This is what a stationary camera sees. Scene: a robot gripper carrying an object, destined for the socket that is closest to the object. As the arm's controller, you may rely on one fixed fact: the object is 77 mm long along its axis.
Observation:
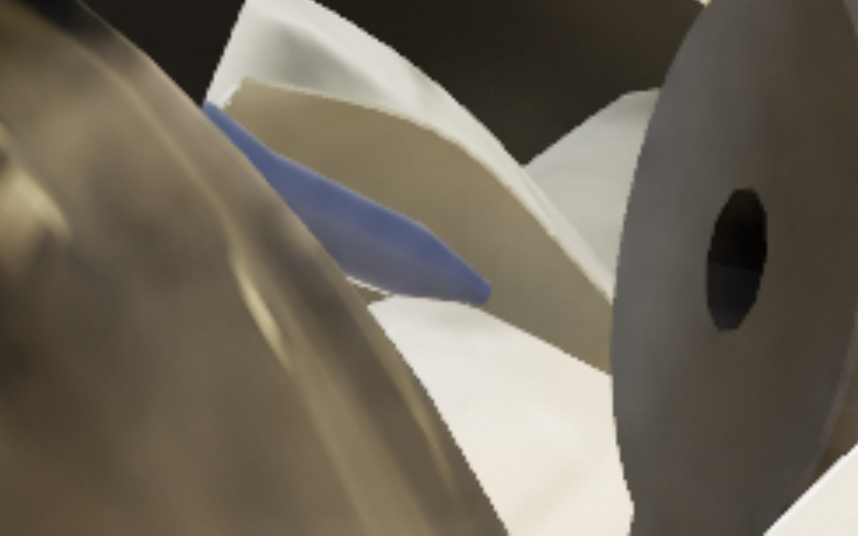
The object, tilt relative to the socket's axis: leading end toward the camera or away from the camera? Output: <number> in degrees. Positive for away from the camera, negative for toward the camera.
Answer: 7
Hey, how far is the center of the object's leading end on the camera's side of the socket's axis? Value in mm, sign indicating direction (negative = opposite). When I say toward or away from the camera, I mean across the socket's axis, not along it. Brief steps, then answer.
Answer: Leading end at [484, 294], socket at [735, 259]
Gap along the axis ≈ 21.6 mm
Pushed straight in, it lands at [742, 334]
Its miss has a component of 17.9 px toward the camera
Scale that way ≈ 5.07 px/mm
Offset = 17.9 / 5.07 = 3.5 mm
=> 3.5
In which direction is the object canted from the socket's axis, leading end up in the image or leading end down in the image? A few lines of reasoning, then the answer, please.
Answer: Leading end at [484, 294]
10 mm back along its center line: [376, 247]
If it were straight, that would be at [361, 275]
The difference has a component of 30.0 px up in the image
At about 13.29 px/mm, that's 30.0 / 13.29 = 2.3 mm
Its back end leans asin(2.3 / 10) = 13° that way, so its leading end points down in the image
=> down
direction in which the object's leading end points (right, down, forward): [0.80, 0.38, 0.46]
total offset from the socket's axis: 6.7 mm
